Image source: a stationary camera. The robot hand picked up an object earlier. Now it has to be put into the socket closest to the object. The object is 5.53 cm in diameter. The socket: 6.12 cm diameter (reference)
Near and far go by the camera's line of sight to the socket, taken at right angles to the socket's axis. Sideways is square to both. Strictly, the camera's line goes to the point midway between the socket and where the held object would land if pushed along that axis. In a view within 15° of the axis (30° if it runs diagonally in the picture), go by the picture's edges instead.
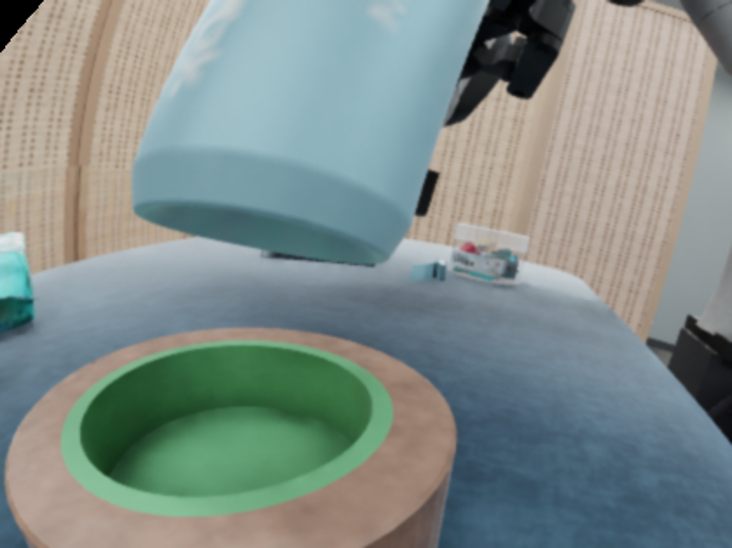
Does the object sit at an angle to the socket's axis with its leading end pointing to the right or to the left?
Left

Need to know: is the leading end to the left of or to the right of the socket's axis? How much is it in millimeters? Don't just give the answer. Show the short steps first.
Leading end at (259, 236), socket at (224, 397)
Gap along the axis ≈ 30.6 mm
Pushed straight in, it lands at (256, 386)
Its miss has a component of 32.5 px to the right
Scale that way ≈ 4.68 px/mm
Offset = 32.5 / 4.68 = 6.9 mm
=> Right, 6.9 mm

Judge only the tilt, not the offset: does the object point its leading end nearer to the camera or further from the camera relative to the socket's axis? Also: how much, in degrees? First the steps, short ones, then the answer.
If it were straight, the object would be seen about 84° from end-on
It's seen about 97° from end-on
Its upper end leans 97 - 84 = 13° further from the camera, so its leading end points nearer to the camera
=> Nearer, 13°

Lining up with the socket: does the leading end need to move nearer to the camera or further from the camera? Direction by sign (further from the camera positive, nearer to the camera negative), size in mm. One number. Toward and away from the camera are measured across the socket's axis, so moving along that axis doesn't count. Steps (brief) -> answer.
Leading end at (259, 236), socket at (224, 397)
Gap along the axis ≈ 30.6 mm
Pushed straight in, it lands at (256, 386)
Its miss has a component of 8.7 px further from the camera
Scale that way ≈ 2.11 px/mm
Offset = 8.7 / 2.11 = 4.1 mm
=> -4.1
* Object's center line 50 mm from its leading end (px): (342, 23)
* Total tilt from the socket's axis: 16°
